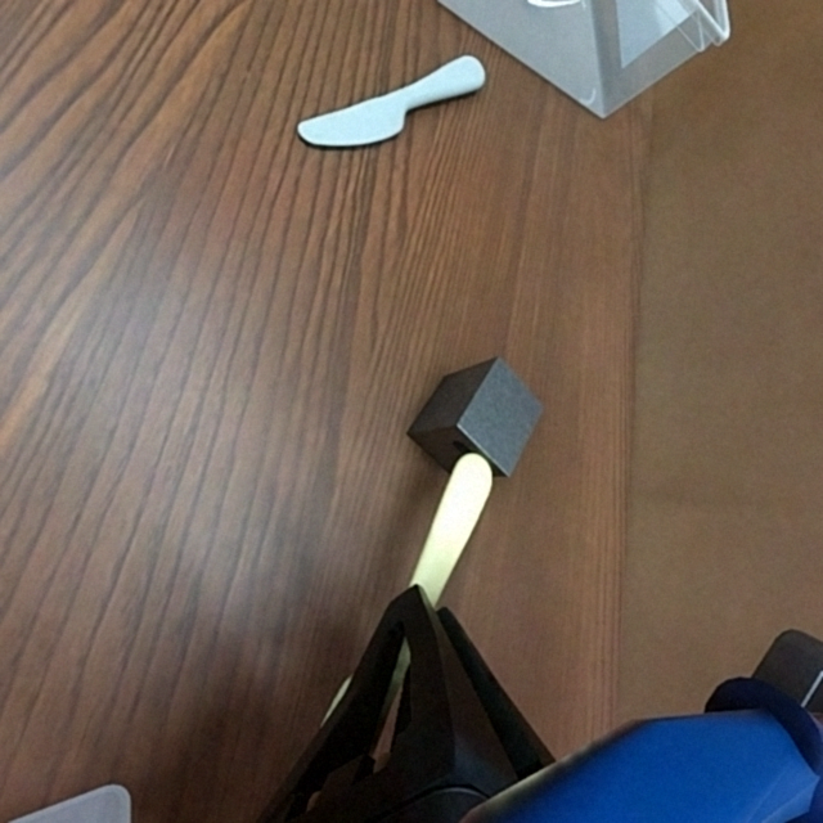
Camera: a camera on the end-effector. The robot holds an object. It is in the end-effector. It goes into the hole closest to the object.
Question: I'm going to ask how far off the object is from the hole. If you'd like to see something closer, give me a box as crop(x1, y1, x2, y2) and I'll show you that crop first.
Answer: crop(320, 400, 570, 650)
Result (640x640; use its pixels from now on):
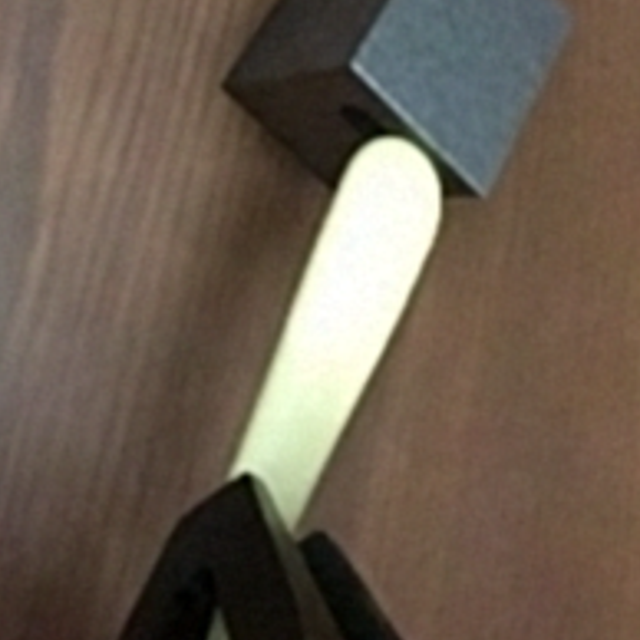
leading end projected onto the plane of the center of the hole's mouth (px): (412, 150)
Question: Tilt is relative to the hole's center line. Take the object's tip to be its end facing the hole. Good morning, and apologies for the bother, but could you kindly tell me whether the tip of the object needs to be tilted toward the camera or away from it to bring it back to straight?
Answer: Toward
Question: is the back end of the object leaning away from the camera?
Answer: no
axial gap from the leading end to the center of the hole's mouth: 0 mm
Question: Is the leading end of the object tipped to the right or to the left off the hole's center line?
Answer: left
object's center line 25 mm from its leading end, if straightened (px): (352, 260)
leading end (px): (412, 151)
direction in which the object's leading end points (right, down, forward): [0.43, -0.70, 0.57]
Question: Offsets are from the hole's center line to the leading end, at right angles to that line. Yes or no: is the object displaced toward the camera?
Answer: Yes
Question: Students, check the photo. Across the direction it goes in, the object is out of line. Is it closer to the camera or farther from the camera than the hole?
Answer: Closer
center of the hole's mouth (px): (383, 142)
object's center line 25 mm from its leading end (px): (366, 259)
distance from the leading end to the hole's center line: 7 mm
